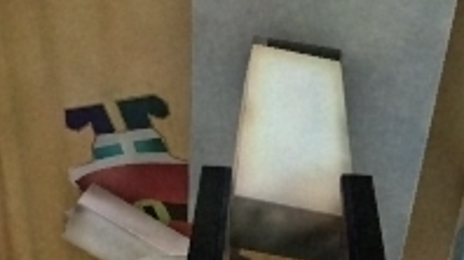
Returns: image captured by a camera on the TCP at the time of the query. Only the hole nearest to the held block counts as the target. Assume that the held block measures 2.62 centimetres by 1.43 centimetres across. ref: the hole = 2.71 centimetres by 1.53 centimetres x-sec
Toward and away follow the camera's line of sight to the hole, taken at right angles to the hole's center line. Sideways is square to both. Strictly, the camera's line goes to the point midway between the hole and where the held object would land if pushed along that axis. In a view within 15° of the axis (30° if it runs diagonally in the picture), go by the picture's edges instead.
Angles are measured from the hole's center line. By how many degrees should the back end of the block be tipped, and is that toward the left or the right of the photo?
11°, toward the left.
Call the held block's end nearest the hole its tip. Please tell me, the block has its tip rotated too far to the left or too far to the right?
Too far to the left.
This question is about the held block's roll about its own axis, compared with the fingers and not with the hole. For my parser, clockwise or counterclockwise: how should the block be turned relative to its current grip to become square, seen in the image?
counterclockwise
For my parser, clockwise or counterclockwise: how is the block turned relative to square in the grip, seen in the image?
clockwise
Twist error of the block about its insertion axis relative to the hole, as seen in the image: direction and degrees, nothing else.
clockwise 8°
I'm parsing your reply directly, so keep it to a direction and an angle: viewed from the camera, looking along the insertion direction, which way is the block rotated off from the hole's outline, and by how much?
clockwise 8°
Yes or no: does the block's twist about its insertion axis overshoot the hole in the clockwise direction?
Yes
